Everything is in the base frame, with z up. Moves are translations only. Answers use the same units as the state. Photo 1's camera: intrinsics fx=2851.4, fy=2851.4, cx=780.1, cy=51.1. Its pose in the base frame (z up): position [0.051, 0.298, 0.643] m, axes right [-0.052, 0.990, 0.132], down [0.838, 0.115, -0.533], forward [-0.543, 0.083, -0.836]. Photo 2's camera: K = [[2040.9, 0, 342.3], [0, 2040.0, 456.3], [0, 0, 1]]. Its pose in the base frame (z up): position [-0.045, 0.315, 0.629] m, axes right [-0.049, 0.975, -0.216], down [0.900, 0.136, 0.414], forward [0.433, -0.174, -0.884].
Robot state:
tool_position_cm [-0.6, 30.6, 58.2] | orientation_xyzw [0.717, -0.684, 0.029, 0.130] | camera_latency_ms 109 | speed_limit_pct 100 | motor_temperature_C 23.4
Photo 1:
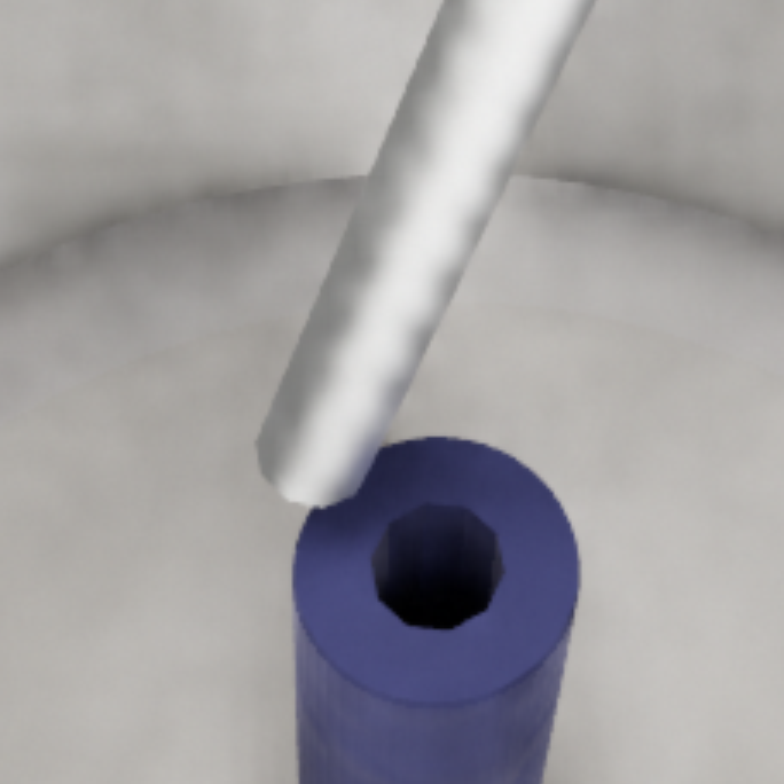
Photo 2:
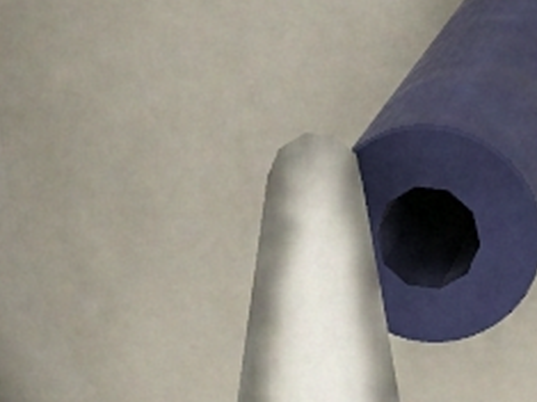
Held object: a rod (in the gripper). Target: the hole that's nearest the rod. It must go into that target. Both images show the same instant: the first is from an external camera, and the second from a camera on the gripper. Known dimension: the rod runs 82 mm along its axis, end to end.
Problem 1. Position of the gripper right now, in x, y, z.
[-0.6, 30.6, 58.2]

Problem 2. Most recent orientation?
[0.717, -0.684, 0.029, 0.130]

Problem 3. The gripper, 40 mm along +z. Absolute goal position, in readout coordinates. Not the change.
[-0.6, 30.6, 62.2]
